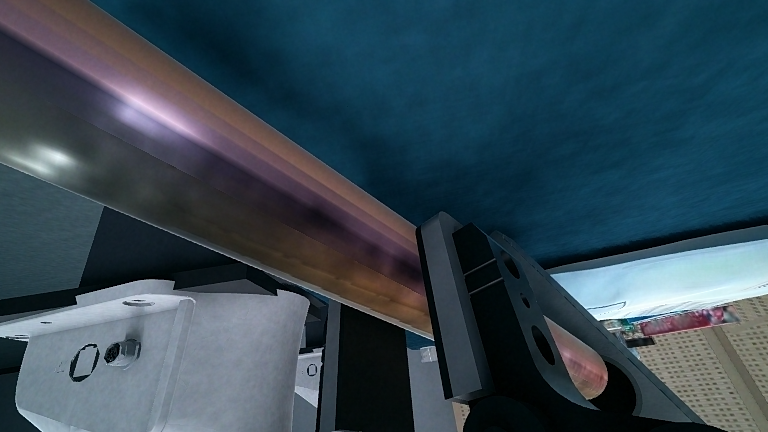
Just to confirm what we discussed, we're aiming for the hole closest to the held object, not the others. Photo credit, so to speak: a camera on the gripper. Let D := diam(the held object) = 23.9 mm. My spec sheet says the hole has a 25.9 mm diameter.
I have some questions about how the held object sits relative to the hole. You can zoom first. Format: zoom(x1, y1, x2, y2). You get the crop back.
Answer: zoom(480, 242, 670, 432)
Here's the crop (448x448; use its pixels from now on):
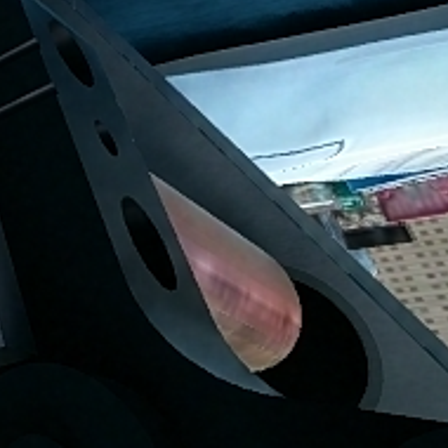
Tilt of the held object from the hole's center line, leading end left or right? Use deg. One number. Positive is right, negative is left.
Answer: 5
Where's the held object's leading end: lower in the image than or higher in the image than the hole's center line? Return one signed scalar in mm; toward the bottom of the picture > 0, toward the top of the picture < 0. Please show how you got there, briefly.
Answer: Leading end at [233, 304], hole at [283, 347]
Gap along the axis ≈ 6.8 mm
Pushed straight in, it lands at [240, 301]
Its miss has a component of 44.5 px toward the top of the picture
Scale that way ≈ 5.76 px/mm
Offset = 44.5 / 5.76 = 7.7 mm
So: -7.7
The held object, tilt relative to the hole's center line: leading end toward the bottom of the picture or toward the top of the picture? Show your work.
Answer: Leading end at [233, 304]
10 mm back along its center line: [213, 293]
If it were straight, that would be at [221, 308]
The difference has a component of 14.4 px toward the top of the picture
At about 6.0 px/mm, that's 14.4 / 6.0 = 2.4 mm
Its back end leans asin(2.4 / 10) = 14° that way, so its leading end points toward the bottom of the picture
So: down
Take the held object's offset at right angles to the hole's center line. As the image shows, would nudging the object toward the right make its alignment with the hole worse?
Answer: No
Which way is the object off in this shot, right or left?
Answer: It's off to the left.
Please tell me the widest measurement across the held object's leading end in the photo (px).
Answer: 144 px
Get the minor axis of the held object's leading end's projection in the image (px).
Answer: 119 px
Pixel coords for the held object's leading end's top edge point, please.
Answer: [225, 241]
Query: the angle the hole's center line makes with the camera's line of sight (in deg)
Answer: 12°
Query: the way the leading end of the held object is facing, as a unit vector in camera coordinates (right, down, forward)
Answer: [0.70, 0.47, 0.54]
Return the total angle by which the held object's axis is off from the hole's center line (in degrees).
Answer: 15°
